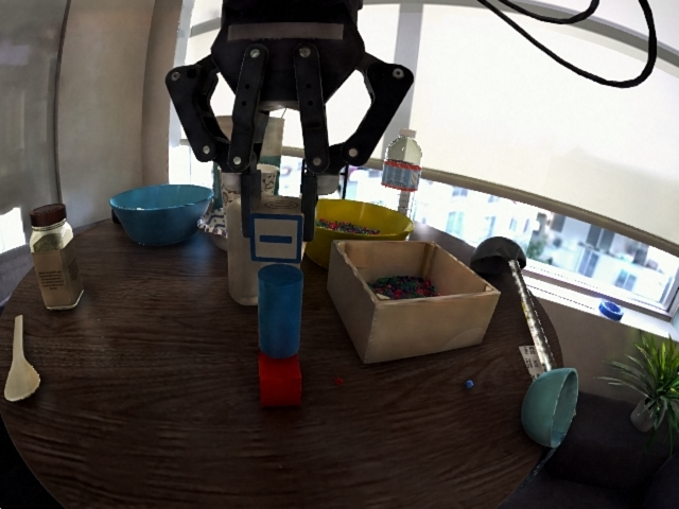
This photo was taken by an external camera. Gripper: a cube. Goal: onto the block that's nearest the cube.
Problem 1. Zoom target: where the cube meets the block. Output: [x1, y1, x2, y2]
[210, 160, 350, 300]
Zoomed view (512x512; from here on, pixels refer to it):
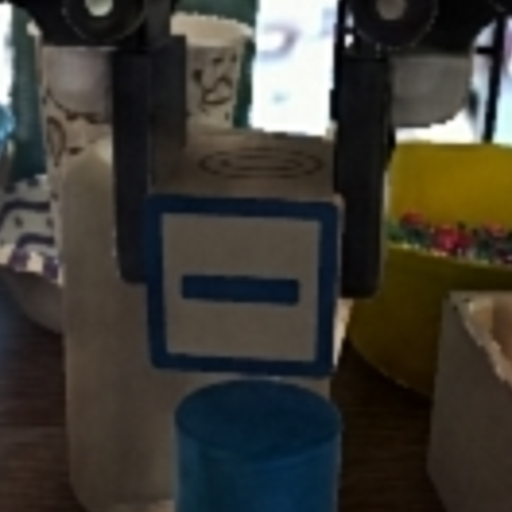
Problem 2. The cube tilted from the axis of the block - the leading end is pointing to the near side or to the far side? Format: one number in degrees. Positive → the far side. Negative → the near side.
4
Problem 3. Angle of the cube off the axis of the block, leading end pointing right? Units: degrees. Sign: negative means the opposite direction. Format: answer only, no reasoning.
4
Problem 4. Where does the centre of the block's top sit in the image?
(258, 413)
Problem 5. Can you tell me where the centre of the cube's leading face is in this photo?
(258, 330)
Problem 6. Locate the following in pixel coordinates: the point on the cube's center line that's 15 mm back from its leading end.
(256, 248)
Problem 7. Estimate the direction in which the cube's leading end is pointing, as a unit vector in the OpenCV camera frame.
[-0.06, 0.88, 0.46]
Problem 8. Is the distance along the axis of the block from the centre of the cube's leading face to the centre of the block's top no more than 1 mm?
no
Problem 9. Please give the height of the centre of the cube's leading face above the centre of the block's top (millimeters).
15
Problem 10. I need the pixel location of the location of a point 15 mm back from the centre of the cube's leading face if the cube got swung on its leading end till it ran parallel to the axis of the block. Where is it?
(262, 246)
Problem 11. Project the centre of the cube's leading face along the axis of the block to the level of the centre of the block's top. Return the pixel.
(255, 412)
